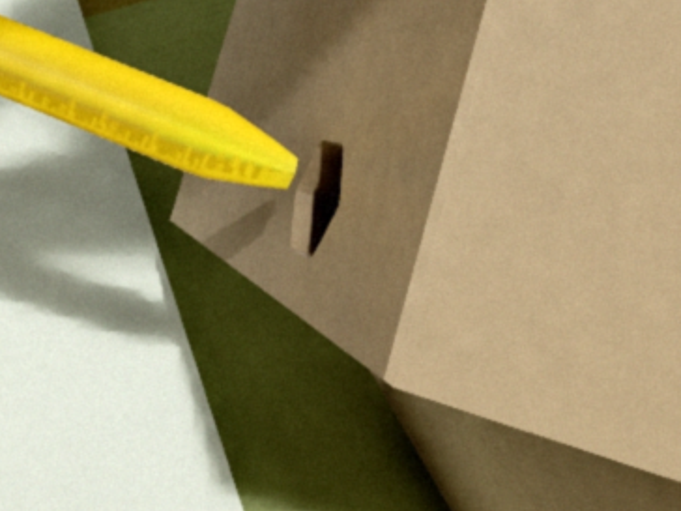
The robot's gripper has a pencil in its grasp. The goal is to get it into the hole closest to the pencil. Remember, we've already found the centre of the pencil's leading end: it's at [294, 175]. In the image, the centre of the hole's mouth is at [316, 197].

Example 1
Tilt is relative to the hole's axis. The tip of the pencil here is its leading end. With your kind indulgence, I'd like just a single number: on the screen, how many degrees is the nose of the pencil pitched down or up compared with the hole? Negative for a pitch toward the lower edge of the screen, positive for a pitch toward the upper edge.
-4°

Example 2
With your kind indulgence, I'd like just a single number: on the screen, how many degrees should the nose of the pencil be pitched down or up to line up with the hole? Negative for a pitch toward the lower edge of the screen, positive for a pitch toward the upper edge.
+4°

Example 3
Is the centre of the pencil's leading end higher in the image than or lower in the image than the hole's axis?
higher

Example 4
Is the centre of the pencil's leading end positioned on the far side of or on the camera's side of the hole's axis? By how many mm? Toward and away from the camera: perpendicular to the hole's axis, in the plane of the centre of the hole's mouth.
2 mm to the far side

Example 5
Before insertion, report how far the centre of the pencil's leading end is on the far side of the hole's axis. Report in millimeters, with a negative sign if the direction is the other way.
+2

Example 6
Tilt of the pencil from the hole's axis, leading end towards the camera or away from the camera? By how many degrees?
8 deg towards
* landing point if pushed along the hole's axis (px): [314, 181]
